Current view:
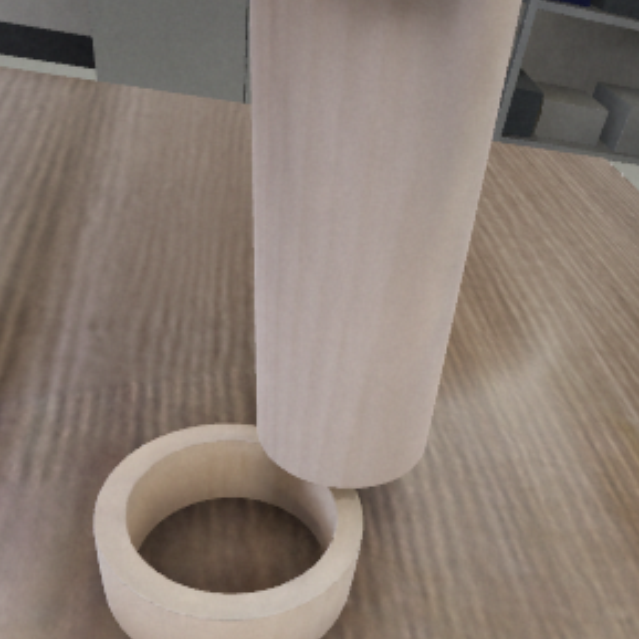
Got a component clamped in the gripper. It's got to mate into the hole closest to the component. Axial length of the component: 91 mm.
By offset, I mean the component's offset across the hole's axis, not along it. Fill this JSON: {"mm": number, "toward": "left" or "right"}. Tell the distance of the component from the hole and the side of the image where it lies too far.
{"mm": 16.4, "toward": "right"}
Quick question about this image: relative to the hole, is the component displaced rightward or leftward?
It's displaced rightward.
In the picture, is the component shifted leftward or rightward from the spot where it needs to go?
It's shifted rightward.
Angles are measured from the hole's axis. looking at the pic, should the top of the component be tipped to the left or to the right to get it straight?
right
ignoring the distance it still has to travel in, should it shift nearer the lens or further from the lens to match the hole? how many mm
nearer the lens, 18.9 mm
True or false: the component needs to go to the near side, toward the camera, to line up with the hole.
True
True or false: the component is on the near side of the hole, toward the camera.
False
